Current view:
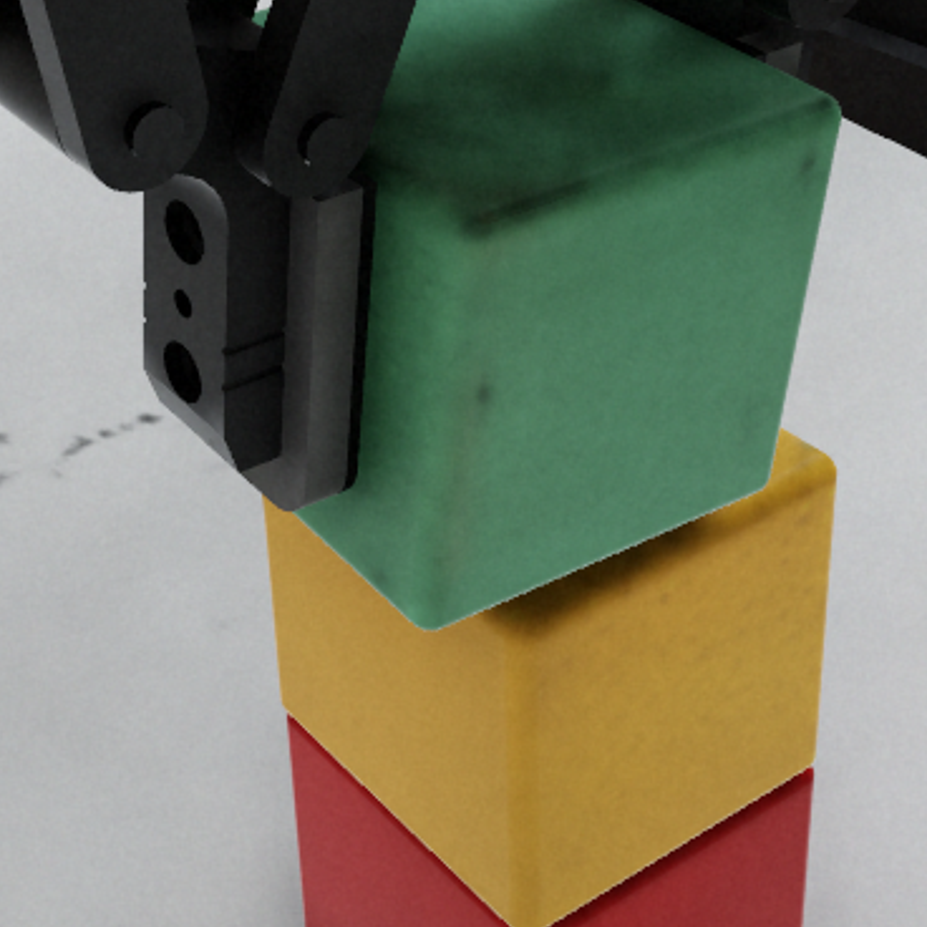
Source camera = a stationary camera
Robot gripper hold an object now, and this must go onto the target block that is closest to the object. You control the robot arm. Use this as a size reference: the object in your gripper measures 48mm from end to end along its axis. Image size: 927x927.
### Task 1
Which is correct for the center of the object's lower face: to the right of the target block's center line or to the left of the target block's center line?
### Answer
Left
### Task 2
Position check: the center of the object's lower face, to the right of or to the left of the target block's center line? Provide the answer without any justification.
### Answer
Left
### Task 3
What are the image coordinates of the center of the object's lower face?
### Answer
(453, 444)
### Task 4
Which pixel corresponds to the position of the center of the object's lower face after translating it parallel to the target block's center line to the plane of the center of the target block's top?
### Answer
(454, 495)
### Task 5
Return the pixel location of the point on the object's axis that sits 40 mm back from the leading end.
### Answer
(486, 128)
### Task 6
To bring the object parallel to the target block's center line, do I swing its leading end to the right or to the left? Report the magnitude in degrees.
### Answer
Right, 6°
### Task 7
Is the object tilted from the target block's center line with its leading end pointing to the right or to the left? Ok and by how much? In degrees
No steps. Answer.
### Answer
Left, 6°
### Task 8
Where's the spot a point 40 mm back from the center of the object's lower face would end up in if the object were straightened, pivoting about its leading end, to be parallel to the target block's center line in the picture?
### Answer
(442, 130)
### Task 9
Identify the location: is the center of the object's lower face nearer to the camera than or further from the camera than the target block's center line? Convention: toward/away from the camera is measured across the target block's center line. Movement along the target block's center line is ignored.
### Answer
Nearer
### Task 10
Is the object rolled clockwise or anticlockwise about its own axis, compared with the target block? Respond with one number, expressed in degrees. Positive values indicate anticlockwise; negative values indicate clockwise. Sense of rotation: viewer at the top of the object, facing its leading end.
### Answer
-1
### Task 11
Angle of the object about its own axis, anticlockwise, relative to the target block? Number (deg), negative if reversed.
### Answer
-1
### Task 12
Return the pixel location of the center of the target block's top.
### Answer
(534, 436)
